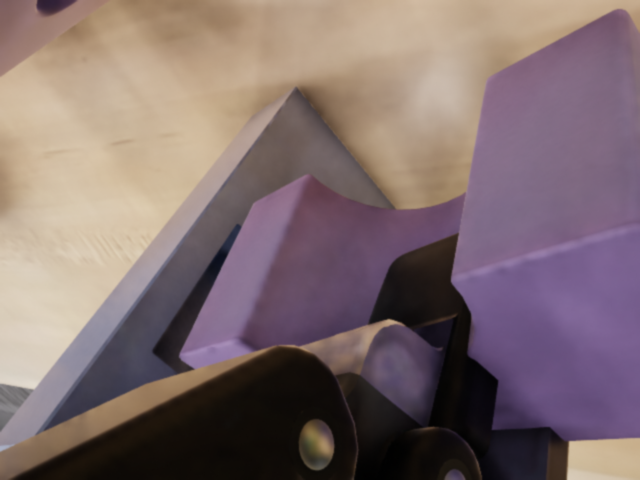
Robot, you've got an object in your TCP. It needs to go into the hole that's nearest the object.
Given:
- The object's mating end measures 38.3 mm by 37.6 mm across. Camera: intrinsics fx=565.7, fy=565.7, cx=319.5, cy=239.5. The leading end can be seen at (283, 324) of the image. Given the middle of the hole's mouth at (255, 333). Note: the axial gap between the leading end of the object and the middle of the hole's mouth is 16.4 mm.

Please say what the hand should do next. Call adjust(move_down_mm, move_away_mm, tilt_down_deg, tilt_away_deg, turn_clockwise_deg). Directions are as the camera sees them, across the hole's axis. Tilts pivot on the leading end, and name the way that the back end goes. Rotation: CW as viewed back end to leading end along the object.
adjust(0.5, 5.8, 1, 0, 6)
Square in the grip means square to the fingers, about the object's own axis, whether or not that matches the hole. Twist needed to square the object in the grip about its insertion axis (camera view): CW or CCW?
CW
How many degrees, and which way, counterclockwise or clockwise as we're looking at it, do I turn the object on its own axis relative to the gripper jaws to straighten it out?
6 degrees clockwise
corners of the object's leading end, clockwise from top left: (251, 202), (362, 301), (318, 453), (173, 357)
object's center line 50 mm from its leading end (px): (501, 262)
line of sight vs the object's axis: 42 degrees
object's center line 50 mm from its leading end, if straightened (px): (503, 267)
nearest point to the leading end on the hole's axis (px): (303, 321)
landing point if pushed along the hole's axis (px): (236, 336)
